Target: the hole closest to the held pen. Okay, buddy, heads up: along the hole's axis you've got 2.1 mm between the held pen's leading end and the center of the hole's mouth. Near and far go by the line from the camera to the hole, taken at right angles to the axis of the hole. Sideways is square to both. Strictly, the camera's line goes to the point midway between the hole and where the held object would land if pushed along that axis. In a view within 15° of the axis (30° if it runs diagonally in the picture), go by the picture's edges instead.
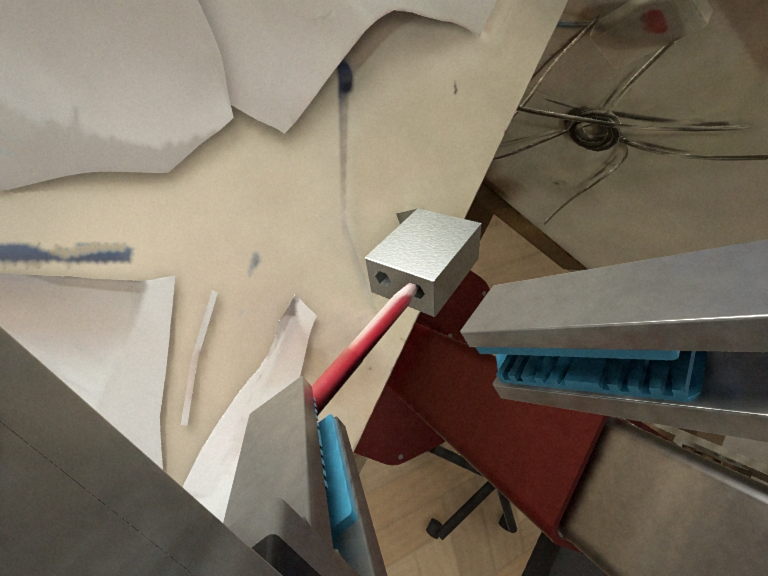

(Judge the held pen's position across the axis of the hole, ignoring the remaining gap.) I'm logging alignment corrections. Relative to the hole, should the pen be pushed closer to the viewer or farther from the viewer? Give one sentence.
It should be pushed farther from the viewer.

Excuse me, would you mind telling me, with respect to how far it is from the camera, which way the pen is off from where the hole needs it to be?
Too near the camera

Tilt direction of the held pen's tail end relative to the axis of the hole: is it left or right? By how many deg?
0°
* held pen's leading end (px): (415, 284)
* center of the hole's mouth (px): (415, 290)
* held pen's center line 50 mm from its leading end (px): (355, 354)
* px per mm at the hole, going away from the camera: 1.2
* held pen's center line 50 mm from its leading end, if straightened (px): (354, 354)
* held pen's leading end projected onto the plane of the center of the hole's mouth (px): (417, 281)
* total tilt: 1°
